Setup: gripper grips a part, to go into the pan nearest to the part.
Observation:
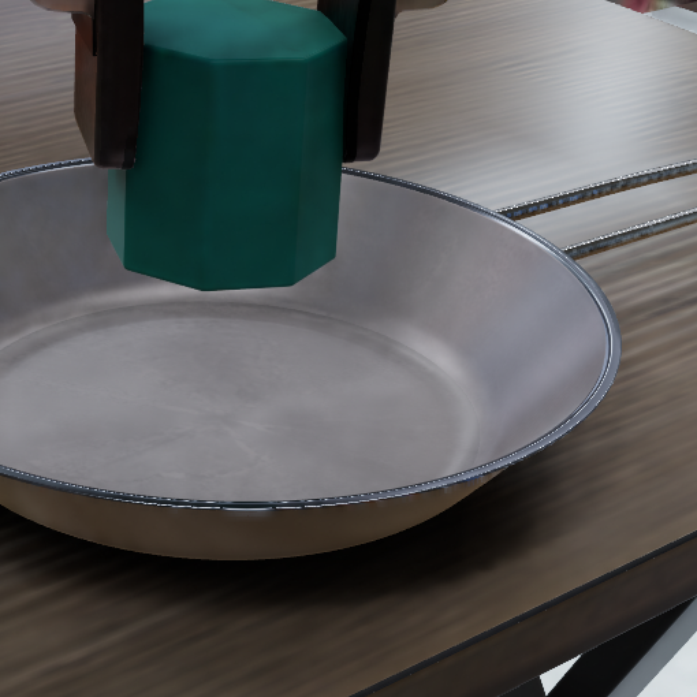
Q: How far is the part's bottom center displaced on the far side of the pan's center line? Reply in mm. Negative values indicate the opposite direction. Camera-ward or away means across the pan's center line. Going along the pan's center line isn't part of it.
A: 9
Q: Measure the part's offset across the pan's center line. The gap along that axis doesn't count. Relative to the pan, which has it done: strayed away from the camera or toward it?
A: away
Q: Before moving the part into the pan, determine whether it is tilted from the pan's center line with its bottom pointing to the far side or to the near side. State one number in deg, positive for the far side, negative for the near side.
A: -2
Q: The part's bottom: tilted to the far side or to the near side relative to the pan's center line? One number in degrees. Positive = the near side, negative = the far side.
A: 2
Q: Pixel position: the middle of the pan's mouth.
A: [225, 303]
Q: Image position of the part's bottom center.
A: [221, 248]
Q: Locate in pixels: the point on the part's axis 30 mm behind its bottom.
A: [228, 82]
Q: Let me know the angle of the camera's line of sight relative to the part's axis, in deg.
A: 68 degrees
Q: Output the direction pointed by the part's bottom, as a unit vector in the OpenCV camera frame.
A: [-0.08, 0.90, 0.42]
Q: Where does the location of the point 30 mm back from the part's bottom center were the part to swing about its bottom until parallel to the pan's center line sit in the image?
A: [227, 84]
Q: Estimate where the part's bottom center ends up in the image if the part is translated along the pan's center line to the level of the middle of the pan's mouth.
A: [219, 281]
